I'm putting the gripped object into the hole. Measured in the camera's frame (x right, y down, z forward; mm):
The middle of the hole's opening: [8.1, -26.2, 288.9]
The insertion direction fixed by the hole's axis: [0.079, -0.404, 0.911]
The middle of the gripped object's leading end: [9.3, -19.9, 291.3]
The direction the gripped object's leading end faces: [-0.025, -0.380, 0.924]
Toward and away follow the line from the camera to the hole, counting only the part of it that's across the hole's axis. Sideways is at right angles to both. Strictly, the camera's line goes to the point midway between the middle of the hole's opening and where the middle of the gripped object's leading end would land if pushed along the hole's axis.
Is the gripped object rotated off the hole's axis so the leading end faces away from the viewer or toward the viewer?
Away
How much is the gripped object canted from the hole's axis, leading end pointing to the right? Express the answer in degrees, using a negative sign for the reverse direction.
-6
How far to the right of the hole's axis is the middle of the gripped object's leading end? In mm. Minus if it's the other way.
2.1
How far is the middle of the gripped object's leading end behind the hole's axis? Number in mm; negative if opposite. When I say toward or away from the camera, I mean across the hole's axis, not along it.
6.5
